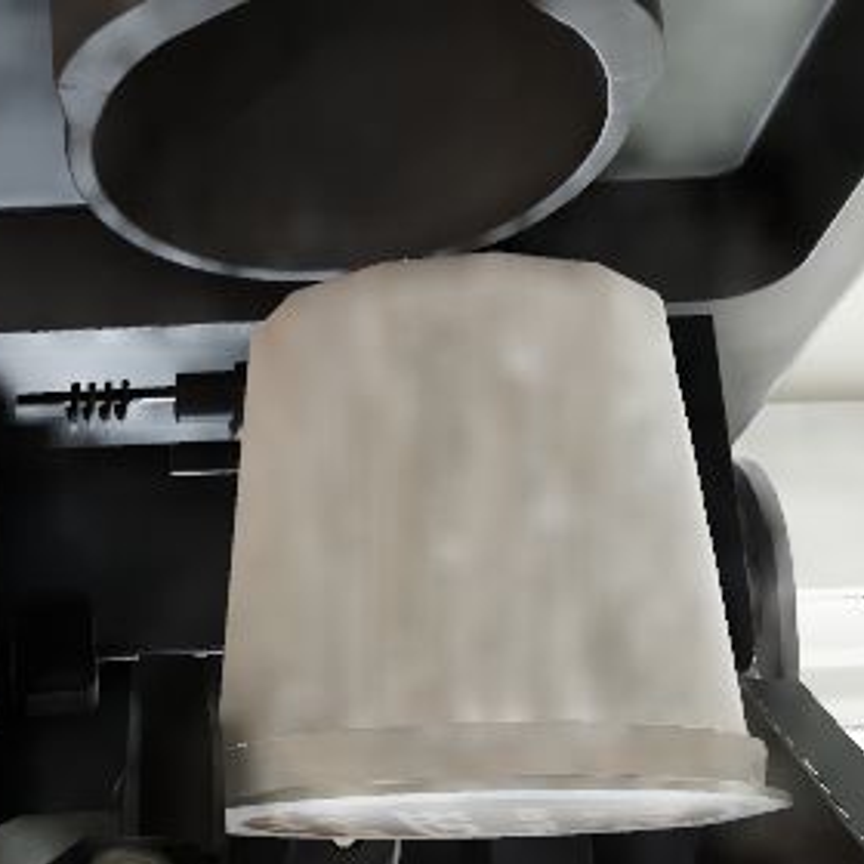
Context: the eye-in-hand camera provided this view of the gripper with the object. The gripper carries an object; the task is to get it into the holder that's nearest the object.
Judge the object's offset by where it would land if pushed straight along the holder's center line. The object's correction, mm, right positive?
-7 mm
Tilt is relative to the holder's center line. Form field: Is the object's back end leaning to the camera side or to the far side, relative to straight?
The back end leans 8.0° to the far side.
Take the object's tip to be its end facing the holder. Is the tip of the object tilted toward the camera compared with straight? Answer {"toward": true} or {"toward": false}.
{"toward": true}
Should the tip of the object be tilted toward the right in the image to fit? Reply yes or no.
no
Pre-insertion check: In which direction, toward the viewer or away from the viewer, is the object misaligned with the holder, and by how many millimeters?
Away from the viewer, 7 mm
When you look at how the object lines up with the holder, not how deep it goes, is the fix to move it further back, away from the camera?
No
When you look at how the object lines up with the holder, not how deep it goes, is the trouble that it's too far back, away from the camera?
Yes
